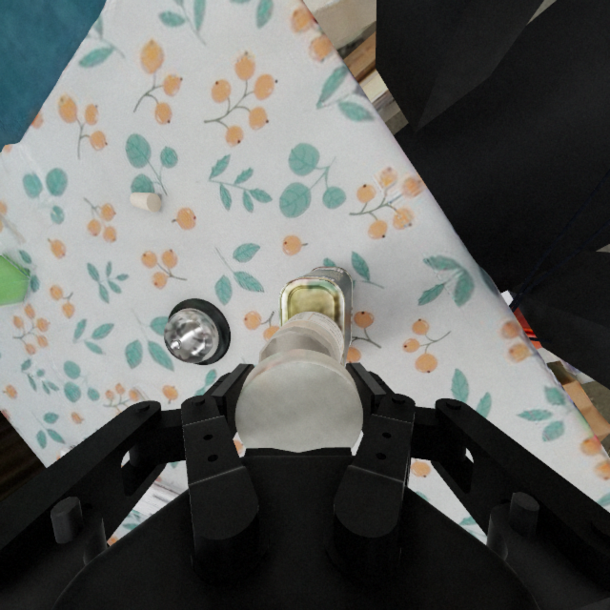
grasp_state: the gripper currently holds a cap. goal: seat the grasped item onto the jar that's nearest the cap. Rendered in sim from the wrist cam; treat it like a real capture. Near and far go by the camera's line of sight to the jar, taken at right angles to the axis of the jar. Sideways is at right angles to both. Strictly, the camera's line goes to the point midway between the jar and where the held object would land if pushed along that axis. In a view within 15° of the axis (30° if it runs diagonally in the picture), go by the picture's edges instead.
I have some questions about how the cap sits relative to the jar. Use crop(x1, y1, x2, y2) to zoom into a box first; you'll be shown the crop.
crop(200, 300, 420, 520)
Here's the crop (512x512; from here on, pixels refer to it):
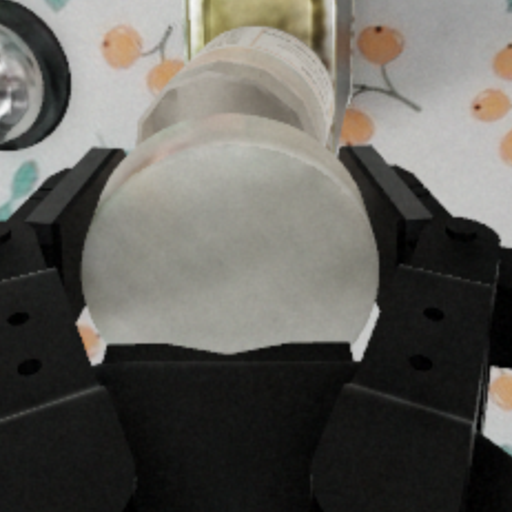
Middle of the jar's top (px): [221, 161]
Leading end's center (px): [231, 240]
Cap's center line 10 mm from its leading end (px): [230, 272]
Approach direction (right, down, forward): [0.23, -0.22, 0.95]
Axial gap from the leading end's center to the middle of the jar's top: 37 mm
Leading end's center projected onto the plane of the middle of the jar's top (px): [266, 160]
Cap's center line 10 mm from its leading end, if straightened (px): [218, 270]

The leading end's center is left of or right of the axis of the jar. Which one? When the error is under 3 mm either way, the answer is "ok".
Right

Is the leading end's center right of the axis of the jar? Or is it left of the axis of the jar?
Right

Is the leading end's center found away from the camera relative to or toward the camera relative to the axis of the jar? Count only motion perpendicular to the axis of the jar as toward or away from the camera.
Toward

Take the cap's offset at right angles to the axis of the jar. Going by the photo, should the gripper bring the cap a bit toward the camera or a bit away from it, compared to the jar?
A bit away from the camera, 7 mm.

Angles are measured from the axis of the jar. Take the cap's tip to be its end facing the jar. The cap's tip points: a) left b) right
a

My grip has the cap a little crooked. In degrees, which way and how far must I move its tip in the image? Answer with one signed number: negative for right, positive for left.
-13°
